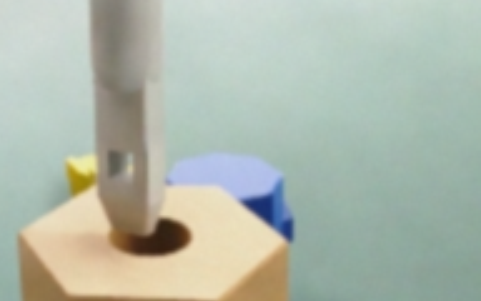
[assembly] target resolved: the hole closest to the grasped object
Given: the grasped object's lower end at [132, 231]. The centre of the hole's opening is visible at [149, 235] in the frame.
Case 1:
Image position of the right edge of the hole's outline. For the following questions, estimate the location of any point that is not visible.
[192, 235]
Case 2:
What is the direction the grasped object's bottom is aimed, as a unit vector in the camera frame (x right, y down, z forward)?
[0.04, 0.99, 0.14]
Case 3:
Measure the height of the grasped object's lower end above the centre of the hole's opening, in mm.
1.4 mm
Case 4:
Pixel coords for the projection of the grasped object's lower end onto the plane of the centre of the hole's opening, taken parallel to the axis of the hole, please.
[132, 240]
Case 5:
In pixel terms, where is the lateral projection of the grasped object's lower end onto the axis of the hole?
[149, 226]
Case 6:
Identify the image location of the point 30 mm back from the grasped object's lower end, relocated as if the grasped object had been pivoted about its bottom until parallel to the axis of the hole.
[124, 23]
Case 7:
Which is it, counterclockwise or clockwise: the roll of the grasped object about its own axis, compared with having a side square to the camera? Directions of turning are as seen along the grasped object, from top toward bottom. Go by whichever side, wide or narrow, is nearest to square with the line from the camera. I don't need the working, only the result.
Clockwise
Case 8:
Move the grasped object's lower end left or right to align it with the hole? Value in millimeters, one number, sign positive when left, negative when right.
-2.4
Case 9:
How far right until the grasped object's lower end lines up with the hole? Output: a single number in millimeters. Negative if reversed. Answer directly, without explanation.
2.4
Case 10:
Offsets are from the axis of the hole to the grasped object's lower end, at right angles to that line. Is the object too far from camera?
No
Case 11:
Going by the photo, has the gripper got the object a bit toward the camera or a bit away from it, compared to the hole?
A bit toward the camera, 1.2 mm.
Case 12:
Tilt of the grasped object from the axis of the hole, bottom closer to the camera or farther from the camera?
Closer
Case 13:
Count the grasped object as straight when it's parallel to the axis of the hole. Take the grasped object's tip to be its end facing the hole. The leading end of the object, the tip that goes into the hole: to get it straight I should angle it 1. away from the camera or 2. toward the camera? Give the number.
1
